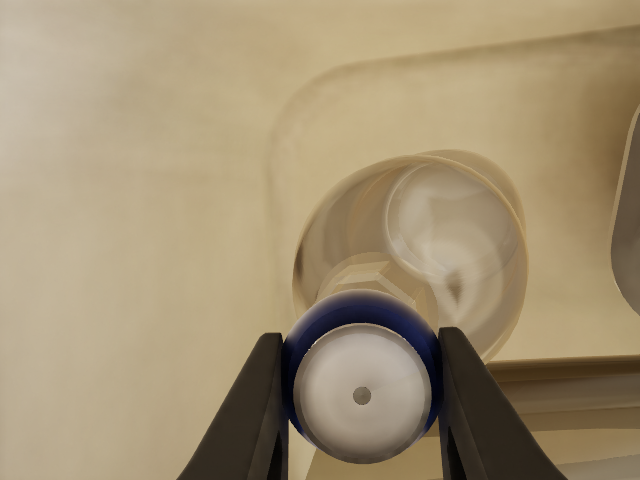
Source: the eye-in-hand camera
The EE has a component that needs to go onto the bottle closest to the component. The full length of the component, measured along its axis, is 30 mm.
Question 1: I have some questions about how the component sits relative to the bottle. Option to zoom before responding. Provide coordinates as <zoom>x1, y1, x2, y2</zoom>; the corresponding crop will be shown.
<zoom>140, 130, 490, 480</zoom>
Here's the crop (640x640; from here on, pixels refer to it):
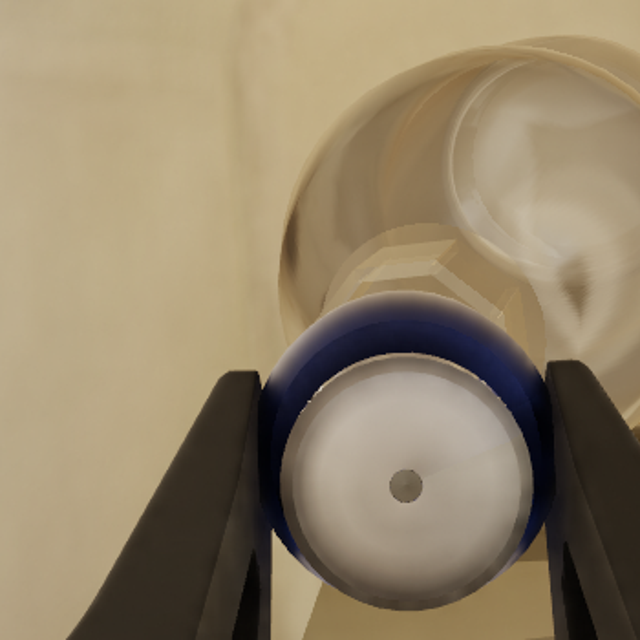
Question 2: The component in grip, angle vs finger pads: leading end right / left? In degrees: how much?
0°
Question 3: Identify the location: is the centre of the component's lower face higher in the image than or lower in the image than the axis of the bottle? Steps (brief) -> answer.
Leading end at [404, 429], bottle at [409, 363]
Gap along the axis ≈ 4.0 mm
Pushed straight on, it lands at [412, 416]
Its miss has a component of 53.3 px toward the bottom of the picture
Scale that way ≈ 9.93 px/mm
Offset = 53.3 / 9.93 = 5.4 mm
Answer: lower
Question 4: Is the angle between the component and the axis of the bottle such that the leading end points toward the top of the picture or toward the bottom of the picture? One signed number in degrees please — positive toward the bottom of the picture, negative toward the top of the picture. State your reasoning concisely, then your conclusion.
Leading end at [404, 429]
30 mm back along its center line: [406, 486]
If it were straight, that would be at [320, 552]
The difference has a component of 69.0 px toward the top of the picture
At about 13.2 px/mm, that's 69.0 / 13.2 = 5.2 mm
Its back end leans asin(5.2 / 30) = 10° that way, so its leading end points toward the bottom of the picture
Answer: 10
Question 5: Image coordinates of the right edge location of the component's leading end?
[544, 436]
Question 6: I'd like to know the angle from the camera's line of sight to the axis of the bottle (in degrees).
19
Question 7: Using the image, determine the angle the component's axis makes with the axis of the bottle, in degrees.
16
